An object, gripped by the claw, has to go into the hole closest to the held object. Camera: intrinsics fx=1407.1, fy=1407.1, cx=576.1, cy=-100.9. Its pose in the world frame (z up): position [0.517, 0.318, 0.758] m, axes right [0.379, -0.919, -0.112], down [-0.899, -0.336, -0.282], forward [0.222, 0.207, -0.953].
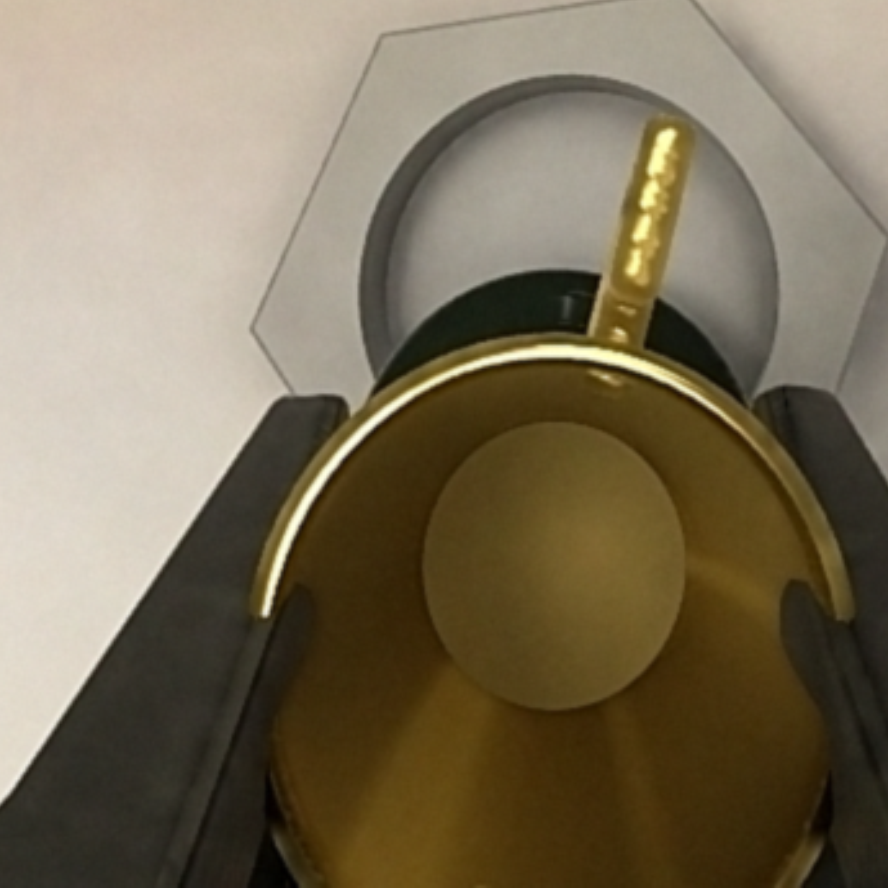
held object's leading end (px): (556, 485)
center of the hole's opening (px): (565, 284)
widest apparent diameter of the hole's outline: 439 px
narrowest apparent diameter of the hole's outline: 419 px
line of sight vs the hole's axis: 7°
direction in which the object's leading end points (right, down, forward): [-0.01, 0.30, 0.95]

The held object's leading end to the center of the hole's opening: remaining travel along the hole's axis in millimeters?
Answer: Hard to tell when looking along the axis: about 3 to 22 mm. A side view would settle it.
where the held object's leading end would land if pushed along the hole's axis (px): (565, 477)
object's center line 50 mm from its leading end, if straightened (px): (479, 555)

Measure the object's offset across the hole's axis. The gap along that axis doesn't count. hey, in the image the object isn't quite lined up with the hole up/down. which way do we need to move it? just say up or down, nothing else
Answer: up

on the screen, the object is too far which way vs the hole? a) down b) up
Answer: a

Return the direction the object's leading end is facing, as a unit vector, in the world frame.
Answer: [-0.07, 0.11, -0.99]

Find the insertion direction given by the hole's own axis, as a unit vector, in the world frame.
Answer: [0.00, 0.00, -1.00]

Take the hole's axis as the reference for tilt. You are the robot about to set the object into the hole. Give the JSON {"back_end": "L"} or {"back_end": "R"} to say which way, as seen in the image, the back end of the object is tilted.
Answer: {"back_end": "R"}

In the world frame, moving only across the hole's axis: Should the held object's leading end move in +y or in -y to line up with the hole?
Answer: +y

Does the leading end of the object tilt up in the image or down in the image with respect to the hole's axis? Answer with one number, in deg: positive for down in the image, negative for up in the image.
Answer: 1

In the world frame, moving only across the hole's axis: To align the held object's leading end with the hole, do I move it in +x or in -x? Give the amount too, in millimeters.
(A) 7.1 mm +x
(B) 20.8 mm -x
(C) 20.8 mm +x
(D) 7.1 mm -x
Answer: C
